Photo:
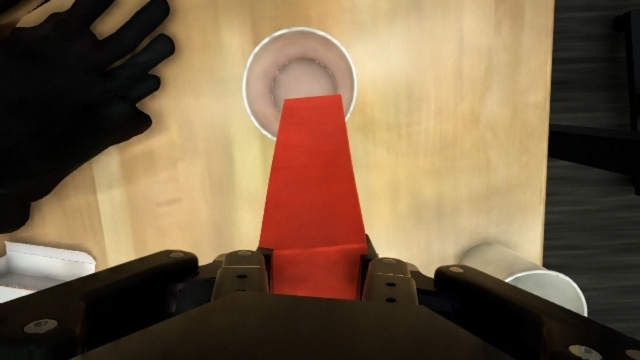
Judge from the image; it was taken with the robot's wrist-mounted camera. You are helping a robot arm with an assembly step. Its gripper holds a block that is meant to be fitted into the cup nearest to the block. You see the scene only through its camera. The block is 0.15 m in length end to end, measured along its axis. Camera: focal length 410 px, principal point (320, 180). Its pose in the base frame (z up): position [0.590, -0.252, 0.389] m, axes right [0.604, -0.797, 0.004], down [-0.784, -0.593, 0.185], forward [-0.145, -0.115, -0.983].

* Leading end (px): (315, 121)
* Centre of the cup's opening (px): (299, 88)
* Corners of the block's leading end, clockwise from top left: (283, 98), (341, 93), (344, 143), (290, 148)
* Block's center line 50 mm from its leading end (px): (315, 156)
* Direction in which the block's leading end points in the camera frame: [-0.02, -0.51, 0.86]

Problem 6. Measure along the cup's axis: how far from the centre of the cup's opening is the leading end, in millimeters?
Unclear from nearly end-on: roughly 0 to 15 mm. A side view would help.
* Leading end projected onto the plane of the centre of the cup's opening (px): (315, 121)

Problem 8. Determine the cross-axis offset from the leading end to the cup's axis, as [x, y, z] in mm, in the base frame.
[11.3, 21.6, 0.0]

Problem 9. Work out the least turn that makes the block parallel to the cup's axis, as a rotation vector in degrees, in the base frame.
[-13, 16, 0]

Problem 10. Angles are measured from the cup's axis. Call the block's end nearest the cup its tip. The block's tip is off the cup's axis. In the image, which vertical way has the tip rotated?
Up

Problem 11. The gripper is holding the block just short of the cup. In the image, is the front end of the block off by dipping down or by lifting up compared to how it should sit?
up

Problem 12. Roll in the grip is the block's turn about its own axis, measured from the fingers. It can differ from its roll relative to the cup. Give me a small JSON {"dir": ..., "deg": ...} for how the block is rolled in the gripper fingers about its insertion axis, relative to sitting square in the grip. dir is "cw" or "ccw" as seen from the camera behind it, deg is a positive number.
{"dir": "ccw", "deg": 8}

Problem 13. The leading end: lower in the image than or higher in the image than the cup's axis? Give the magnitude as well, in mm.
Lower, 22 mm

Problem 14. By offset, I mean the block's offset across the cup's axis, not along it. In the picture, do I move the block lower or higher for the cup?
Move it higher in the picture.

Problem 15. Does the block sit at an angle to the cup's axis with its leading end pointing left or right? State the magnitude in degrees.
Left, 1°

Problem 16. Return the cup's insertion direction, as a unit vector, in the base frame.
[0.00, 0.00, -1.00]

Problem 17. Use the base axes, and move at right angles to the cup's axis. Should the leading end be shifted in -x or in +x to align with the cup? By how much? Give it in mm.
+x, 11 mm
